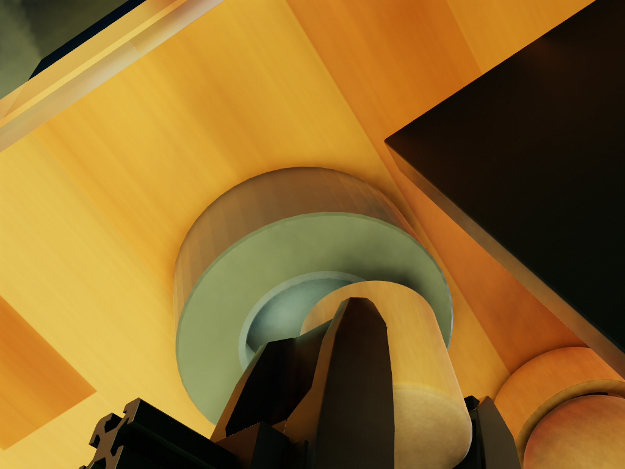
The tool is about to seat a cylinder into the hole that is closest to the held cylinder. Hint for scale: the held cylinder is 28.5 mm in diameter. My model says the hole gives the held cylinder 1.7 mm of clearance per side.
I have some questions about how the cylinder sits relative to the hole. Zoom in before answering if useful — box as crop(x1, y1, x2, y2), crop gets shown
crop(170, 119, 520, 469)
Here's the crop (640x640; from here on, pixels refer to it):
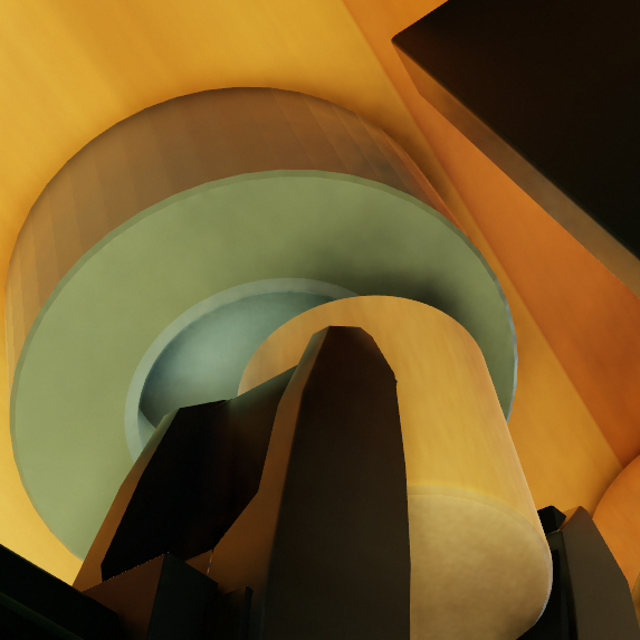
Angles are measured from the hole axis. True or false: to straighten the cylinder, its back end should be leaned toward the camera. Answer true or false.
true
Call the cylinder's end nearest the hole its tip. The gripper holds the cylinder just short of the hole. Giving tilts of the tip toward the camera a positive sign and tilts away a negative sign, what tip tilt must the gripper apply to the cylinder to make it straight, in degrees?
-4°
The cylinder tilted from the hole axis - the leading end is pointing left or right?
right
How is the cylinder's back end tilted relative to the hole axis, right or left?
left
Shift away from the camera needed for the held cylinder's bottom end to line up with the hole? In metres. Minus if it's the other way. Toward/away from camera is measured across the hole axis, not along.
0.0020
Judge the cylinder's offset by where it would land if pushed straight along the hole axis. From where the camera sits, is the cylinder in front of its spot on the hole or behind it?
in front
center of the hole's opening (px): (272,409)
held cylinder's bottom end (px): (363,398)
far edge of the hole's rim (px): (314,506)
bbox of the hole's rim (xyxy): [137, 289, 402, 518]
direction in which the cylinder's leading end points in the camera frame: [-0.08, -0.53, 0.84]
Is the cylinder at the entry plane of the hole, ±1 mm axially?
no
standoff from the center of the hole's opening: 0.0075 m
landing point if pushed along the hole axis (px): (346,363)
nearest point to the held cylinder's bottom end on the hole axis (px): (285,445)
